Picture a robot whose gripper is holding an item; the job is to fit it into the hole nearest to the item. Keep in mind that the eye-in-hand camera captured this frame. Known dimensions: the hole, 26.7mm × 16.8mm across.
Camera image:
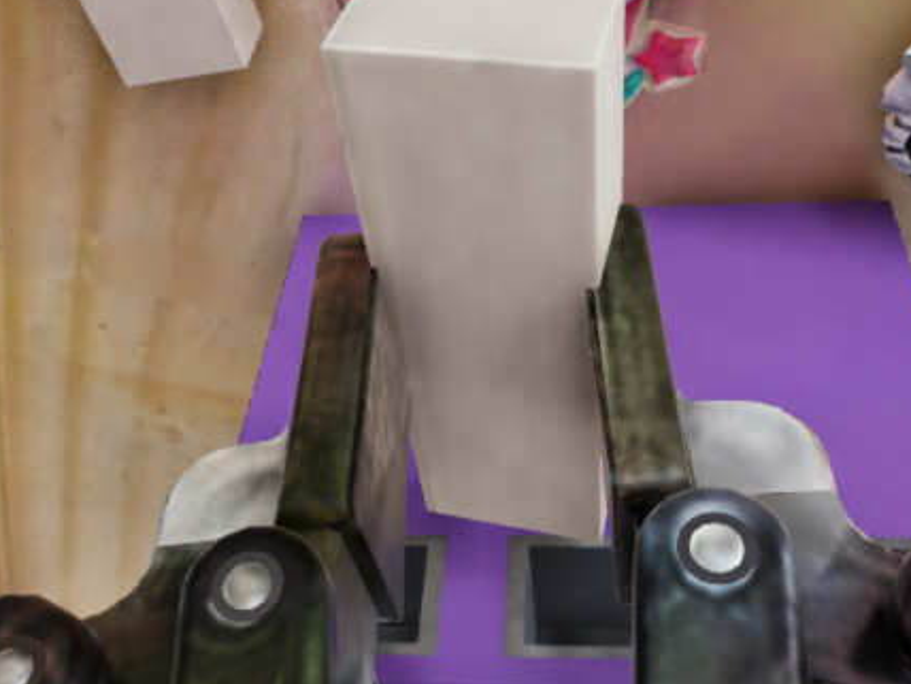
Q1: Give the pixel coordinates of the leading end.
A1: (524,482)

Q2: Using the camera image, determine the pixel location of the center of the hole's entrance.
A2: (610,594)

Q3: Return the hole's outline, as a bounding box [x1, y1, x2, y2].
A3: [523, 546, 702, 648]

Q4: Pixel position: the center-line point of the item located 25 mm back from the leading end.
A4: (512,369)

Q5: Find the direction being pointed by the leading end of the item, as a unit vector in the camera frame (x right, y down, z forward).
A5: [0.08, 0.70, 0.71]

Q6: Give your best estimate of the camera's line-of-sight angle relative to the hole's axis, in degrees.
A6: 28

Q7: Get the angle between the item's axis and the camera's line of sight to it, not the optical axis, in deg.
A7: 33

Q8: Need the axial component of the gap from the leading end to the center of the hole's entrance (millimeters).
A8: 26.3

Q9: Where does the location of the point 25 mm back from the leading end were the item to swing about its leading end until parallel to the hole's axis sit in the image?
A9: (512,366)

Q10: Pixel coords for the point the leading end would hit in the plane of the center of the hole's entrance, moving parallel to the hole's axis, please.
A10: (534,577)

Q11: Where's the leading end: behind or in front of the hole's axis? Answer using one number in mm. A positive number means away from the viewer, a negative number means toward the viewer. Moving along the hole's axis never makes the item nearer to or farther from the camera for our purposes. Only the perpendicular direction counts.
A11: +3.4

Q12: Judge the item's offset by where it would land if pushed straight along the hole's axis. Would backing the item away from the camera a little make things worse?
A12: Yes

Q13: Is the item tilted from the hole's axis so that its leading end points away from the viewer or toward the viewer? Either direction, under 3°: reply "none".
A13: none

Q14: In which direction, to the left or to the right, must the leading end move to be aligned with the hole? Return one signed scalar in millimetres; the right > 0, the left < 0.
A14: +11.9

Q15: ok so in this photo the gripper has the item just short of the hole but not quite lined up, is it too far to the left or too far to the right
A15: too far to the left

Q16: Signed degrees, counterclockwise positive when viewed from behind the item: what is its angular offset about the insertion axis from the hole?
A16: -11

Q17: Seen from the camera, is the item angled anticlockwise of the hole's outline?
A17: No

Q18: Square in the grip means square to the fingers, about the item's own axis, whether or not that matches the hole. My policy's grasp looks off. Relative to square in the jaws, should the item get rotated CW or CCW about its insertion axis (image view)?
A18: CCW

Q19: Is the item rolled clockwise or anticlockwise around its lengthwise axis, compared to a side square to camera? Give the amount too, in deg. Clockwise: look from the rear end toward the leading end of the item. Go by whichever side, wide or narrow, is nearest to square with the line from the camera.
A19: 18° clockwise
